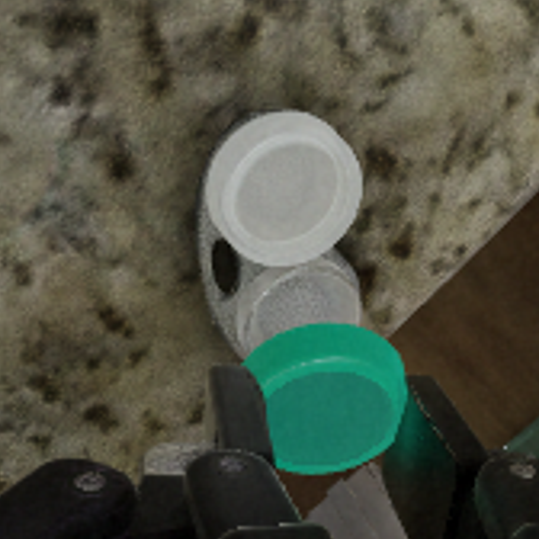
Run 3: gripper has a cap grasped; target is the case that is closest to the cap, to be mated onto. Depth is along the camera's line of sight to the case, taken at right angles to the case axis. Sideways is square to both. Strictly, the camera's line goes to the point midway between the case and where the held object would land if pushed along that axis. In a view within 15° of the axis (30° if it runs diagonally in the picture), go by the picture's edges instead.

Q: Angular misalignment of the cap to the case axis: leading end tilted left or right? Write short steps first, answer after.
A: Leading end at [319, 386]
10 mm back along its center line: [325, 427]
If it were straight, that would be at [340, 419]
The difference has a component of 17.0 px left
At about 5.82 px/mm, that's 17.0 / 5.82 = 2.9 mm
Its rear end leans asin(2.9 / 10) = 17° that way, so its leading end points right
Answer: right
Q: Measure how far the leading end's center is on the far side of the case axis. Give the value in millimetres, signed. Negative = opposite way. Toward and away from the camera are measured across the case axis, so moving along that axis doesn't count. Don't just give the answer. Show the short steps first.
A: Leading end at [319, 386], case at [304, 324]
Gap along the axis ≈ 34.3 mm
Pushed straight on, it lands at [257, 293]
Its miss has a component of 51.7 px closer to the camera
Scale that way ≈ 3.72 px/mm
Offset = 51.7 / 3.72 = 13.9 mm
Answer: -13.9
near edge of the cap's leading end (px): [280, 331]
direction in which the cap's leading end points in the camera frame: [0.04, -0.62, 0.79]
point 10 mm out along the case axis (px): [321, 348]
